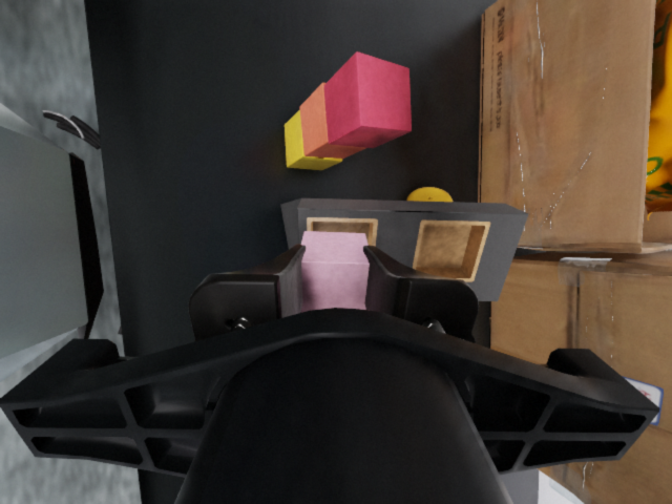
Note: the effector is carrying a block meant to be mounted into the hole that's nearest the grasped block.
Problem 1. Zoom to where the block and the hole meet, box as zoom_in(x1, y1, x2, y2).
zoom_in(270, 200, 400, 330)
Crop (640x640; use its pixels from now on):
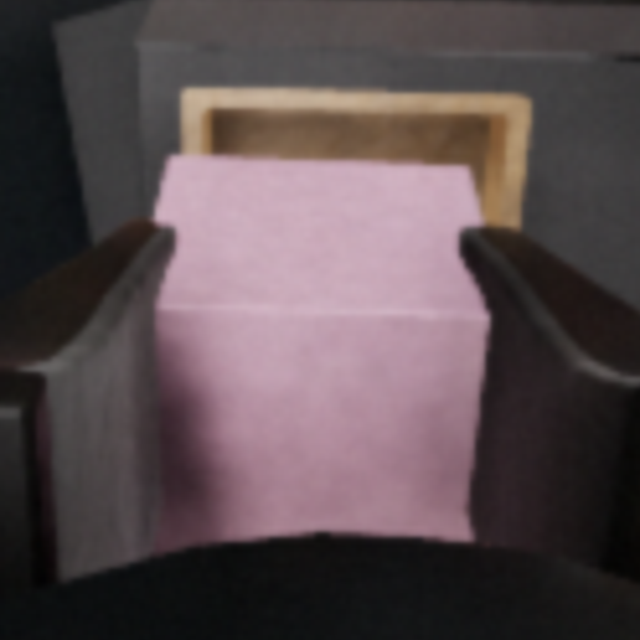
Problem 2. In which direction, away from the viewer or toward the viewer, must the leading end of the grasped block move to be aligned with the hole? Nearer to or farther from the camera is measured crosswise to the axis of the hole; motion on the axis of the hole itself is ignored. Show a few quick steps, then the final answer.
Leading end at (312, 288), hole at (349, 250)
Gap along the axis ≈ 14.0 mm
Pushed straight in, it lands at (313, 240)
Its miss has a component of 11.4 px toward the viewer
Scale that way ≈ 6.92 px/mm
Offset = 11.4 / 6.92 = 1.6 mm
Answer: away
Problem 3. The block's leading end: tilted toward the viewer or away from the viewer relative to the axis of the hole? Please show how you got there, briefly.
If it were straight, the block would be seen about 27° from end-on
It's seen about 31° from end-on
Its back end leans 31 - 27 = 4° away from the viewer, so its leading end points toward the viewer
Answer: toward
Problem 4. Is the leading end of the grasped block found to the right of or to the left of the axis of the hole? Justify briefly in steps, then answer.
Leading end at (312, 288), hole at (349, 250)
Gap along the axis ≈ 14.0 mm
Pushed straight in, it lands at (313, 240)
Its miss has a component of 36.4 px to the left
Scale that way ≈ 7.62 px/mm
Offset = 36.4 / 7.62 = 4.8 mm
Answer: left
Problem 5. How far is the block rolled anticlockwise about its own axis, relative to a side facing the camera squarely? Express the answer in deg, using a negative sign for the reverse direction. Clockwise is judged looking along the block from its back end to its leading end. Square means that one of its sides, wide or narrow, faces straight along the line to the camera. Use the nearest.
-3
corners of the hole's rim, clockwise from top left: (200, 107), (509, 114), (485, 380), (204, 374)
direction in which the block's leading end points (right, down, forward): [-0.01, -0.50, 0.87]
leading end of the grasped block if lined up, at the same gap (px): (352, 299)
